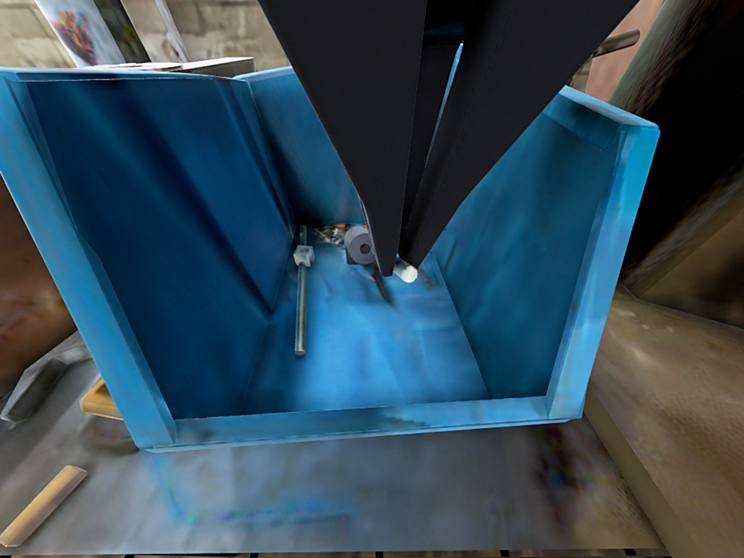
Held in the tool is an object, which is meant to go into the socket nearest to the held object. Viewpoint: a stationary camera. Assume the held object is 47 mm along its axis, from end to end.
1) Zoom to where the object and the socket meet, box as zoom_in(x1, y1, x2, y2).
zoom_in(330, 200, 430, 300)
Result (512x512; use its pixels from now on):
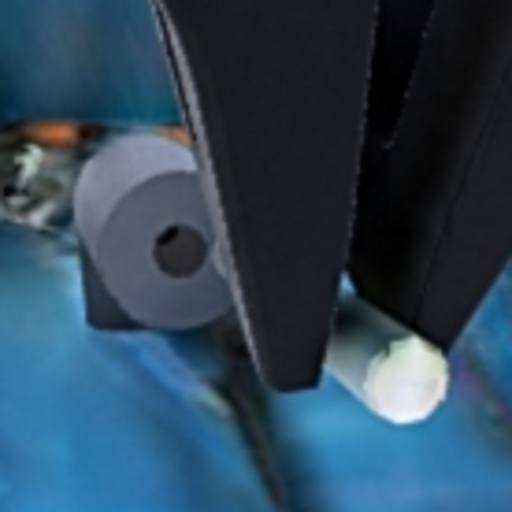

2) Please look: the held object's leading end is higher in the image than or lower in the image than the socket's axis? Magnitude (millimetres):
6 mm higher

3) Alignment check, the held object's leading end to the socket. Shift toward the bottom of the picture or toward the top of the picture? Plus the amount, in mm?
6 mm down

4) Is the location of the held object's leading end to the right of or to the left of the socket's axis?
Right

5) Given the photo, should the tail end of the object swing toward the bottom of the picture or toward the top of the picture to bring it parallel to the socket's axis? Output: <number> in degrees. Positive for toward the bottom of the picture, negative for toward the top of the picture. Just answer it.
3.7

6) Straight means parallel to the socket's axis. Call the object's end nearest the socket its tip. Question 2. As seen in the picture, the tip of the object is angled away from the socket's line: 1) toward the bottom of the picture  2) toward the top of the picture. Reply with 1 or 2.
1

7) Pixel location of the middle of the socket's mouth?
[180, 251]

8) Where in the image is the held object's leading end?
[238, 252]

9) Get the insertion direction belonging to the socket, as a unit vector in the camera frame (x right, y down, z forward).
[-0.20, -0.34, 0.92]

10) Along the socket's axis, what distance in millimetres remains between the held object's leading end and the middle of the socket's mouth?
25 mm

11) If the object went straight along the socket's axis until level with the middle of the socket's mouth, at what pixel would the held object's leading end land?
[188, 202]

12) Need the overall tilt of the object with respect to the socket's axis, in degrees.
3.8
